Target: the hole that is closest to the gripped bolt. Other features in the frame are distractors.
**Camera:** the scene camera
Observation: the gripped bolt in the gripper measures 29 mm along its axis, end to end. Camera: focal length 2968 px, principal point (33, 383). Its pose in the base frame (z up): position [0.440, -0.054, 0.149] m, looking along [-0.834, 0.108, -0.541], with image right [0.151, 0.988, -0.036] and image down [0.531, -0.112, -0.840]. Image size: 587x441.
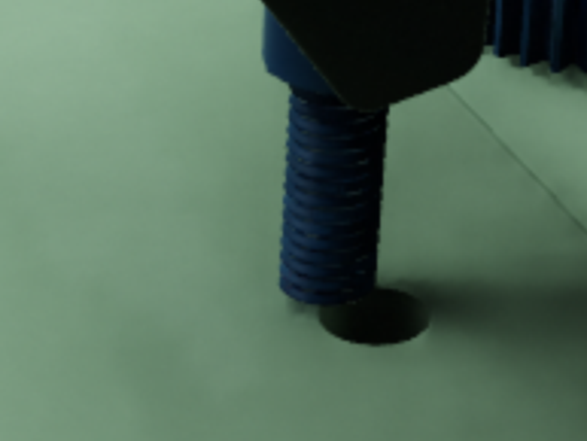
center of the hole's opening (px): (374, 314)
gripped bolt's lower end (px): (327, 282)
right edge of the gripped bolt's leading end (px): (376, 284)
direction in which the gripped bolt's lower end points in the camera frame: [0.00, 0.84, 0.54]
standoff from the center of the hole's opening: 1 mm
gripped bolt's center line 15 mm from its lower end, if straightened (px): (330, 122)
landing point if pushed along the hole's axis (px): (326, 294)
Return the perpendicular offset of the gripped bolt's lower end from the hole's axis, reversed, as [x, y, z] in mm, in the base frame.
[4.1, 3.1, 0.0]
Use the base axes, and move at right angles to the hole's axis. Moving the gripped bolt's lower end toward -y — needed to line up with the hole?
no
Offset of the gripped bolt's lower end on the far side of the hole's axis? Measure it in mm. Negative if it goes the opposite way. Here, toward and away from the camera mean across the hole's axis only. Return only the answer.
3
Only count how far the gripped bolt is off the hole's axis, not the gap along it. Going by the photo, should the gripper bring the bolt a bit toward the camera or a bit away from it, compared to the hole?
A bit toward the camera, 3 mm.
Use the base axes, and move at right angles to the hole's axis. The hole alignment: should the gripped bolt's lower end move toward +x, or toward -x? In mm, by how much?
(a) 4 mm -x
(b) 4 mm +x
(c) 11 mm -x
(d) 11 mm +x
b
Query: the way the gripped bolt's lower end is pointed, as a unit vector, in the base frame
[0.00, -0.03, -1.00]
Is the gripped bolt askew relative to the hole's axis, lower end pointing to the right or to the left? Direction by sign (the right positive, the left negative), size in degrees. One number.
-2
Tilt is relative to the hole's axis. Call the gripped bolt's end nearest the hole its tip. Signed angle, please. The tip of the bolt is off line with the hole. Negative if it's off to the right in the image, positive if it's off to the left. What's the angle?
2°
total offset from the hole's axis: 5 mm
